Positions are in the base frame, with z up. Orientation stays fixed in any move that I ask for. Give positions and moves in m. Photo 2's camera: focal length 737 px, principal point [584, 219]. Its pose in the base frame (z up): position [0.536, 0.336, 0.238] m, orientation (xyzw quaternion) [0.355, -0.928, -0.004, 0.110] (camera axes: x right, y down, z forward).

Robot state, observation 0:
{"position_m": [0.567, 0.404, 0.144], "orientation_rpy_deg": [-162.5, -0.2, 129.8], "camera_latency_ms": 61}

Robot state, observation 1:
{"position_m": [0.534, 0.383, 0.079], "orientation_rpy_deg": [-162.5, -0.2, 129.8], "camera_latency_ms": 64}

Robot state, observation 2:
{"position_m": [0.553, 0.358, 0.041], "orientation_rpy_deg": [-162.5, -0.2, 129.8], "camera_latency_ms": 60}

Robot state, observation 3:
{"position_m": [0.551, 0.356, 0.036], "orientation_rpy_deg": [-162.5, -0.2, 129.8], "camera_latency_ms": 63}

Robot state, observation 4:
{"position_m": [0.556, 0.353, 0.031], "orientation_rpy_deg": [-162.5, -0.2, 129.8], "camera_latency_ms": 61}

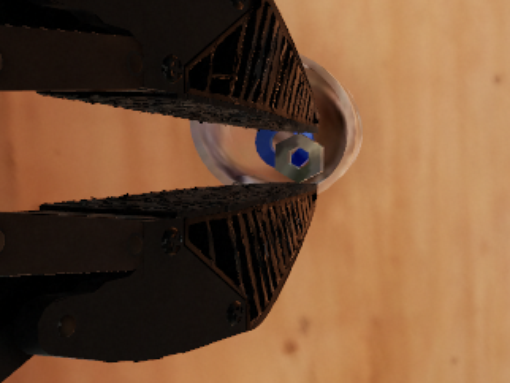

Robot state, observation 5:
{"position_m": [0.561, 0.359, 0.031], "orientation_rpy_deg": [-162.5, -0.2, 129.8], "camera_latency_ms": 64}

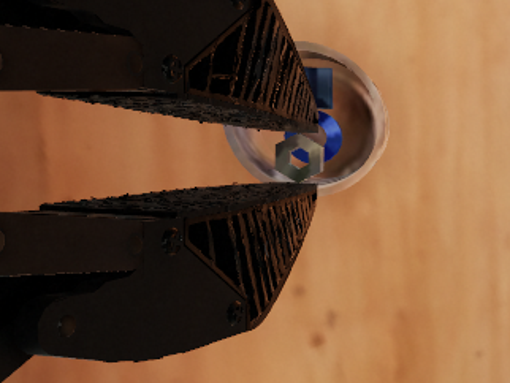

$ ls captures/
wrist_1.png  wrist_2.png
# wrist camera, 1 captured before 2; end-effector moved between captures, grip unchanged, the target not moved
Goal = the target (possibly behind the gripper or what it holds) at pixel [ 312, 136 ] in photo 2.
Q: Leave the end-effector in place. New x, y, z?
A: [0.561, 0.359, 0.031]

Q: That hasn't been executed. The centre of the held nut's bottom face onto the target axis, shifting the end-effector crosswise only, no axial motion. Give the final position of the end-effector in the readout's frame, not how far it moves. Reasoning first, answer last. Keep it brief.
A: Now at [0.561, 0.359, 0.031]
Move by [0.005, -0.004, 0.000]
x: 0.561 + 0.005 = 0.566
y: 0.359 - 0.004 = 0.355
z: 0.031 + 0.000 = 0.031
Answer: [0.566, 0.355, 0.031]
